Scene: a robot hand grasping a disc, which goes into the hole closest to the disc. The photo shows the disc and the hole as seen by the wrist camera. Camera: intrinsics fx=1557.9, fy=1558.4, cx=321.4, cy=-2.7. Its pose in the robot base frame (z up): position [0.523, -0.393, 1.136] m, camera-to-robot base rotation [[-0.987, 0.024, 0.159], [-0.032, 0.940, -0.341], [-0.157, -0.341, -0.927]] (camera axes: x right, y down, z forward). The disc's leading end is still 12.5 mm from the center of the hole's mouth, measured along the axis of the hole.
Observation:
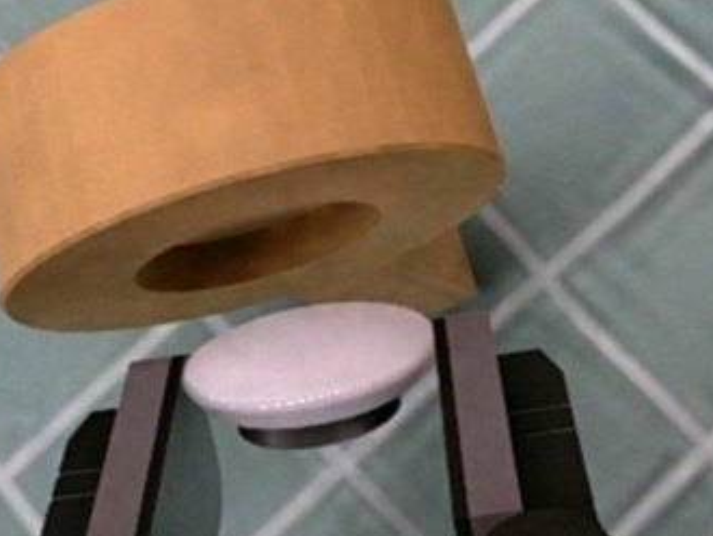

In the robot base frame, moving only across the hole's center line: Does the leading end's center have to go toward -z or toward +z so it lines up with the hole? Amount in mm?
10.3 mm -z

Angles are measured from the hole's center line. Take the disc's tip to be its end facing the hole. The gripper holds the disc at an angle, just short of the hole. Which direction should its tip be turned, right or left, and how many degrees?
Left, 4.7 degrees

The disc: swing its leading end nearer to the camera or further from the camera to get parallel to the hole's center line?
Further

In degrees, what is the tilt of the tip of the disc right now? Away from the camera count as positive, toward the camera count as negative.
-29.8°

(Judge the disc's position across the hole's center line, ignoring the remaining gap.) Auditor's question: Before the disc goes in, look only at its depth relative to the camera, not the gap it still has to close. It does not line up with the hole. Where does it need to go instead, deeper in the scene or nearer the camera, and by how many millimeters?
Deeper in the scene, 10.8 mm

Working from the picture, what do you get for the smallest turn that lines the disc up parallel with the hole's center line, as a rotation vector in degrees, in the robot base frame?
[27, 9, 9]

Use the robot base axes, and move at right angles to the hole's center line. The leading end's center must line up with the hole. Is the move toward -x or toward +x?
+x

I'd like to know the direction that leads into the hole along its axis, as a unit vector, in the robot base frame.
[0.30, -0.95, 0.00]

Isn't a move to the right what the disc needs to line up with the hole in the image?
No

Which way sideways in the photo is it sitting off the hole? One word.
right

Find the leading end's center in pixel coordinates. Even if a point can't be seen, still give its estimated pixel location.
[304, 324]

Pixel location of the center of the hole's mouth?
[259, 249]

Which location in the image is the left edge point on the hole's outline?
[135, 283]

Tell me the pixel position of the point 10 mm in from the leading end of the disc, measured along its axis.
[318, 406]

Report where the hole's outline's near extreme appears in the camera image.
[250, 217]

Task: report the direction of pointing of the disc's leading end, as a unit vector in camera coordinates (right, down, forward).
[-0.17, -0.98, -0.13]

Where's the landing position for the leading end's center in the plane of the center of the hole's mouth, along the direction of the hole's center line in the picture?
[276, 221]

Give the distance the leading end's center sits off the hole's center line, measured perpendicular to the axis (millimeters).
11.2
